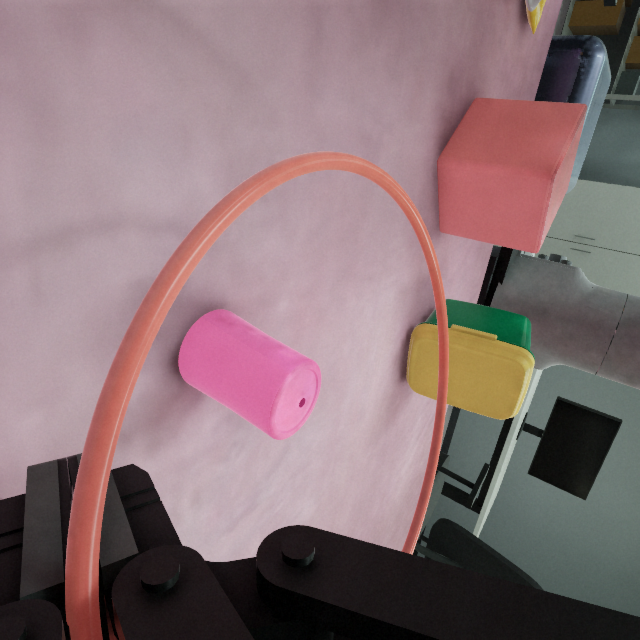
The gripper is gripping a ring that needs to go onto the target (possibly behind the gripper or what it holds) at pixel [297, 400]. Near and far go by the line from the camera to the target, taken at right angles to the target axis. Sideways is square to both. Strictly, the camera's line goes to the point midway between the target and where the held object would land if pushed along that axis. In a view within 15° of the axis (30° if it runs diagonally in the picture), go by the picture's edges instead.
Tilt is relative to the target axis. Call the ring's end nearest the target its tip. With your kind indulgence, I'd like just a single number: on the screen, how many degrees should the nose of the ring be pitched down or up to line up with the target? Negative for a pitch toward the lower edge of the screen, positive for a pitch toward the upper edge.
+11°
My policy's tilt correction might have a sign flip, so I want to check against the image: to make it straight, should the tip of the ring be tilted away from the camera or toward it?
The tip should be tilted toward the camera.
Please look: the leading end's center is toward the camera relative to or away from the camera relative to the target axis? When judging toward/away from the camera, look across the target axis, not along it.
toward
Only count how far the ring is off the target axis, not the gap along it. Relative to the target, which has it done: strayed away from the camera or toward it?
toward
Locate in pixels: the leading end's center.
(346, 437)
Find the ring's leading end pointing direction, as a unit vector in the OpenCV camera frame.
[-0.82, -0.09, 0.57]
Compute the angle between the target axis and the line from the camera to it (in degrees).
62°
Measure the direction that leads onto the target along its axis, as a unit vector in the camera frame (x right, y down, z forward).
[-0.81, -0.31, 0.49]
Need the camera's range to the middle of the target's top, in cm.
14.1 cm
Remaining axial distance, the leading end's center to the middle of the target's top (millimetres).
24.3 mm
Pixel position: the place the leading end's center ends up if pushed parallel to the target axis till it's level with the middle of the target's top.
(277, 400)
